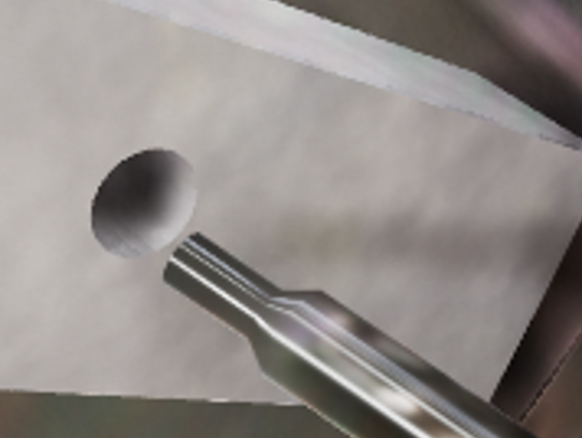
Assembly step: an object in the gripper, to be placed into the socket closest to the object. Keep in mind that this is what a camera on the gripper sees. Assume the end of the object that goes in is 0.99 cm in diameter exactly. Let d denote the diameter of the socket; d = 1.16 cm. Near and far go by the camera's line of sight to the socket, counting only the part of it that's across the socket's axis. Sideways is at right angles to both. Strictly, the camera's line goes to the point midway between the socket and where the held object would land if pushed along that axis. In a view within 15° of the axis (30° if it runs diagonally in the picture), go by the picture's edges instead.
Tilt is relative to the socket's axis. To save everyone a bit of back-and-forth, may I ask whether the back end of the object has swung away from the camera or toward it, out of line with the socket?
Away
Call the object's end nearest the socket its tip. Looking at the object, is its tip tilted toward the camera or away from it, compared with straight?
toward
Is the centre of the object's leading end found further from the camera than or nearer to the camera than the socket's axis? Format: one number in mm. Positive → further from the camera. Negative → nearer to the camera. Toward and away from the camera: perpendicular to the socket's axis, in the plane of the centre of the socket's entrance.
3.8
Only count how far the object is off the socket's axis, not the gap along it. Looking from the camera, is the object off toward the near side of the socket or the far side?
Far side
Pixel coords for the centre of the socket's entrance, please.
(145, 204)
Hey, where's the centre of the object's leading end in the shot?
(182, 258)
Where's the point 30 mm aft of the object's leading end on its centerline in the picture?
(438, 432)
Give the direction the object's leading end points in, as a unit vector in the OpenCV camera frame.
[-0.83, -0.56, 0.06]
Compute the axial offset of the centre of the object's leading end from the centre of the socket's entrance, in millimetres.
4.5 mm
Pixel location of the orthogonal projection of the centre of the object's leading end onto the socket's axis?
(172, 226)
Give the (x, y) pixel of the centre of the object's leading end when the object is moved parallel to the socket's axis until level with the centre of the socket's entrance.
(156, 236)
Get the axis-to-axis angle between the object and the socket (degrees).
25.3°
